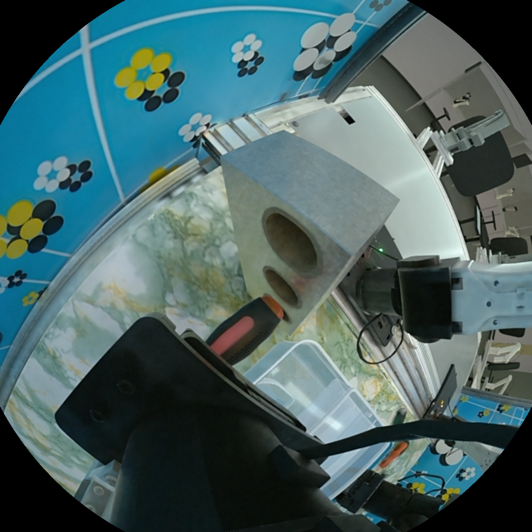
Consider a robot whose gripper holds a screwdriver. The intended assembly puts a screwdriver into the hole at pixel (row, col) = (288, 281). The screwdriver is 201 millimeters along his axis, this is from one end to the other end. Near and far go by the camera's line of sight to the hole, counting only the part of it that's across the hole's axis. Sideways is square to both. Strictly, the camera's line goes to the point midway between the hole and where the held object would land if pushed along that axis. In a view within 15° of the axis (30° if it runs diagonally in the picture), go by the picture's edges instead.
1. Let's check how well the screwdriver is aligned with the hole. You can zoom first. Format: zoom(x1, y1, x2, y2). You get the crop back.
zoom(200, 230, 350, 380)
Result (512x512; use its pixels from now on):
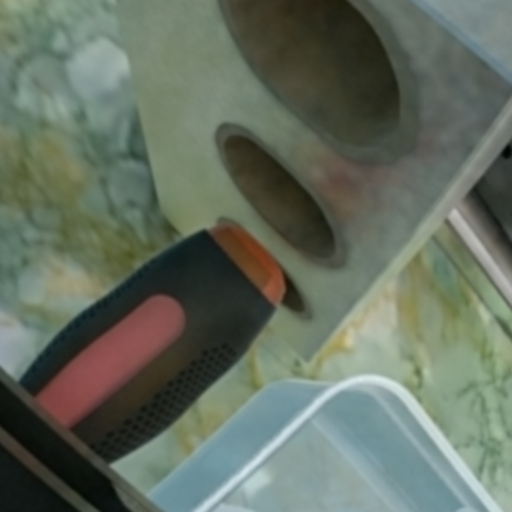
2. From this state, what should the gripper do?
Tilt the screwdriver's rear end 12° towards the camera, pivoting on its leading end. Move the screwdriver 5.4 mm up in the image and 18.3 mm towards the camera. Then guide it straight in.
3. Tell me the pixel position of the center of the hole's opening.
[278, 198]
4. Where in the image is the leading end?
[264, 247]
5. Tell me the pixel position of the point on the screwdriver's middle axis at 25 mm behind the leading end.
[174, 327]
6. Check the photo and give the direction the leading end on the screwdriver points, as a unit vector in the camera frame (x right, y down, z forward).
[0.75, -0.66, 0.11]
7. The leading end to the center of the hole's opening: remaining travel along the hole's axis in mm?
3.5 mm
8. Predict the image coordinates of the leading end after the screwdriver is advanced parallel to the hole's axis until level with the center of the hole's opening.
[276, 236]
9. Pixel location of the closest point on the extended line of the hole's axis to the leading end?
[264, 210]
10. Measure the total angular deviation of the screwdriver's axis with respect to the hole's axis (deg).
12
